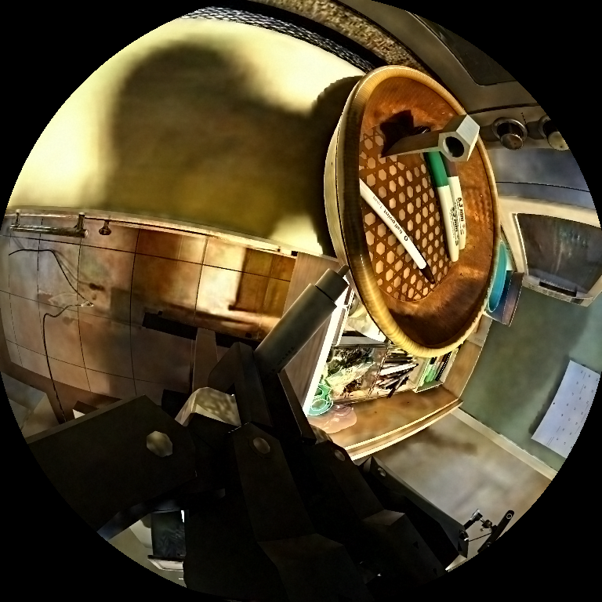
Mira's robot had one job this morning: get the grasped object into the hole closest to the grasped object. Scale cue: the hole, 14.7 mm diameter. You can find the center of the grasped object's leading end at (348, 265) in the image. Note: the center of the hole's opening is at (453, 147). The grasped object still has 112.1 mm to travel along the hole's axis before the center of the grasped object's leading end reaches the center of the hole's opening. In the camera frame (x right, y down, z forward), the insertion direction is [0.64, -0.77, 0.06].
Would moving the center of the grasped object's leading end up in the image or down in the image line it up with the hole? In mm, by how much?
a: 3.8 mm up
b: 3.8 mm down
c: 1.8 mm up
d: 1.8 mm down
b

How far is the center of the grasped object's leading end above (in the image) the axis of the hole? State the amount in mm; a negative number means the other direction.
3.8

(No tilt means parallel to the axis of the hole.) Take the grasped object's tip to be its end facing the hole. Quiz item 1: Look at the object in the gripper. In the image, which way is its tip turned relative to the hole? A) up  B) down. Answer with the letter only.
A

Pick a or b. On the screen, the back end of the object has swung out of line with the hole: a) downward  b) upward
a

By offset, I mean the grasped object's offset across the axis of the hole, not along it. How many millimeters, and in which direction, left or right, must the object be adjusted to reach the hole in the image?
6.6 mm, right

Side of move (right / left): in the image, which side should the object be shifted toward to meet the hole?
Right
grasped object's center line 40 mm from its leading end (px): (273, 352)
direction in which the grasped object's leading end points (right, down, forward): [0.65, -0.76, -0.03]
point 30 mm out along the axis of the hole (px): (440, 167)
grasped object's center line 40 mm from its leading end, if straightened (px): (273, 356)
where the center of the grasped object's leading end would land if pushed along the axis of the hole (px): (448, 136)
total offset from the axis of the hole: 7.6 mm
